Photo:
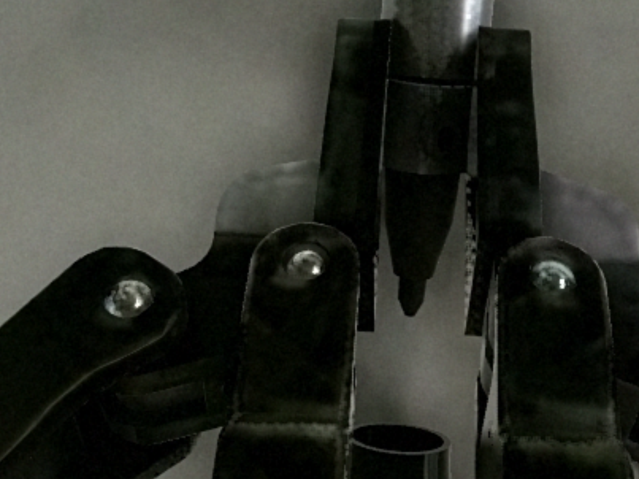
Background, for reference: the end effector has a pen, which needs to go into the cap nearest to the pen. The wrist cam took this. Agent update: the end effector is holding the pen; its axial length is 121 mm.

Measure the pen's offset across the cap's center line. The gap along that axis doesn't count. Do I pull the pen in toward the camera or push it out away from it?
Pull it in toward the camera, 2.9 mm.
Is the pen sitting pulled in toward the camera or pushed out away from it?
Pushed out away from the camera, 2.9 mm.
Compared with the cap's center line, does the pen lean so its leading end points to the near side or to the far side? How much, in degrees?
Far side, 11 deg
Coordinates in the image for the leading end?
(409, 316)
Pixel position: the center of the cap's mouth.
(397, 437)
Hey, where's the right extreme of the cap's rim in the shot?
(444, 442)
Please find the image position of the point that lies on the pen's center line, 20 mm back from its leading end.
(421, 186)
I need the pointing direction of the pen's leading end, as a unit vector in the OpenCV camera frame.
[-0.08, 0.97, 0.23]
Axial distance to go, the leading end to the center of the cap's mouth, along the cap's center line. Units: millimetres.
17.5 mm
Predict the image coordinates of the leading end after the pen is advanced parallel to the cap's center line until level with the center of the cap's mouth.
(399, 432)
